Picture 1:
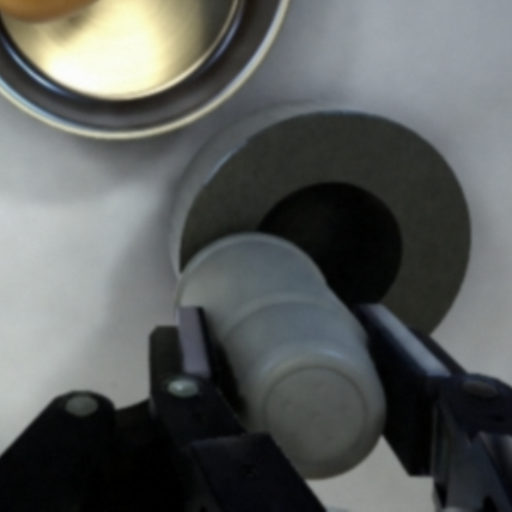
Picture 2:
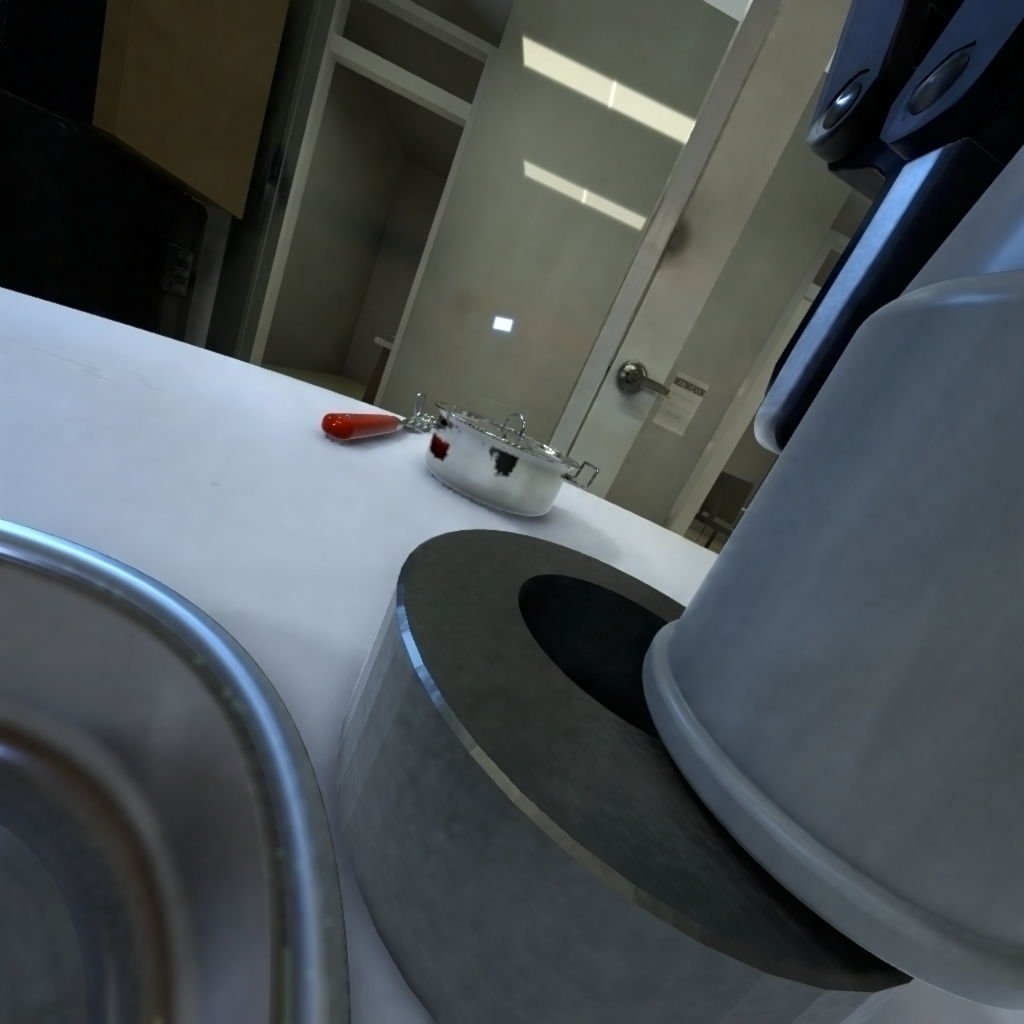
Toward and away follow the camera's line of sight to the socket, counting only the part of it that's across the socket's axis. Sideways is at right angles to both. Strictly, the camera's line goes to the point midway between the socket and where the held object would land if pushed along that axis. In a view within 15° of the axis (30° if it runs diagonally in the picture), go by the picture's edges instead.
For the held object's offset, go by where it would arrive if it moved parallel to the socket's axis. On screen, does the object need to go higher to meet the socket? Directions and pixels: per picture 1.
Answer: Yes
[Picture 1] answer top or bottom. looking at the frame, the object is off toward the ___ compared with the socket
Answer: bottom
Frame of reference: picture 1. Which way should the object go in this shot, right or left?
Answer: It should go right.
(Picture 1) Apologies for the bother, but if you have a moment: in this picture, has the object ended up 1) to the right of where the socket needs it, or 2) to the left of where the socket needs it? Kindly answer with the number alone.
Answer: 2
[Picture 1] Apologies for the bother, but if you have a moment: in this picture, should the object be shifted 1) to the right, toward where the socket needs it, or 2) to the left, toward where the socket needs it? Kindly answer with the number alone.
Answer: 1
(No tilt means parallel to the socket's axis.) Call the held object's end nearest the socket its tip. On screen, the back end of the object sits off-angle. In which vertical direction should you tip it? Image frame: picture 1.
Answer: Down
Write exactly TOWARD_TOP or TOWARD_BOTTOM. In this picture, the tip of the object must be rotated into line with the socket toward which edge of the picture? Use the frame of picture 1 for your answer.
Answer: TOWARD_TOP
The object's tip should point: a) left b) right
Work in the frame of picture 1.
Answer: a
